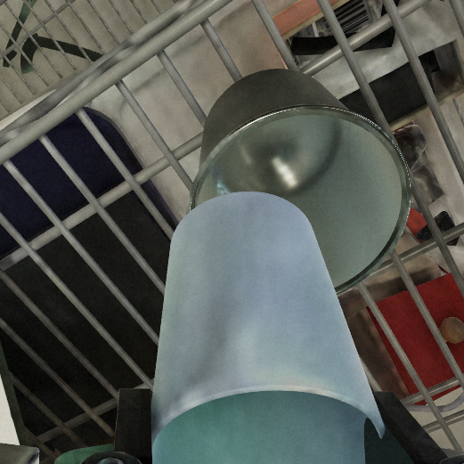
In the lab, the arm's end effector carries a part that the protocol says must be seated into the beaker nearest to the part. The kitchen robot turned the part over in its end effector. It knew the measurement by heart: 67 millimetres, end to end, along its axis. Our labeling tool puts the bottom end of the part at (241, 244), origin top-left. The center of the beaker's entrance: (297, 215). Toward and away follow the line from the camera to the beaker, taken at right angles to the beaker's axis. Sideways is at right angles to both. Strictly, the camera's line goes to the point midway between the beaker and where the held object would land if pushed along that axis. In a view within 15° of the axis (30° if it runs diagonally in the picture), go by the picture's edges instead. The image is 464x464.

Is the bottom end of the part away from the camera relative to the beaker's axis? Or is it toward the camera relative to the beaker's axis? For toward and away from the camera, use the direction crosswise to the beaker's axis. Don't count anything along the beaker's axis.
toward
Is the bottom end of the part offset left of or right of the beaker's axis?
left
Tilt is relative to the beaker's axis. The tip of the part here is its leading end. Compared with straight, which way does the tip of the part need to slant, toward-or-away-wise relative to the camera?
Away from the camera
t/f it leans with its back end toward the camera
false
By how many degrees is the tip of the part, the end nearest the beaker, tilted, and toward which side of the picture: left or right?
4.3° to the right
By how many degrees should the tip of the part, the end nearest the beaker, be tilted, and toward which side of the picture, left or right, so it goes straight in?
4.3° to the left
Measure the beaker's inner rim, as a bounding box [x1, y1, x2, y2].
[190, 110, 406, 303]
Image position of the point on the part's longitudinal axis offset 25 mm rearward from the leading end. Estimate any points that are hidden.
(248, 311)
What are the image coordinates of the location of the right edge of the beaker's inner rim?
(407, 182)
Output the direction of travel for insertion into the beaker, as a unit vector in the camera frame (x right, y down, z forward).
[0.02, -0.62, 0.79]
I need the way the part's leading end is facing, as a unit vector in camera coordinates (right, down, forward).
[0.02, -0.78, 0.63]
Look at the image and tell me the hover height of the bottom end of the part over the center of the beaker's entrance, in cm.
4.08
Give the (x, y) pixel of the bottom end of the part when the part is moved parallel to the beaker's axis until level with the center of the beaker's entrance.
(228, 181)
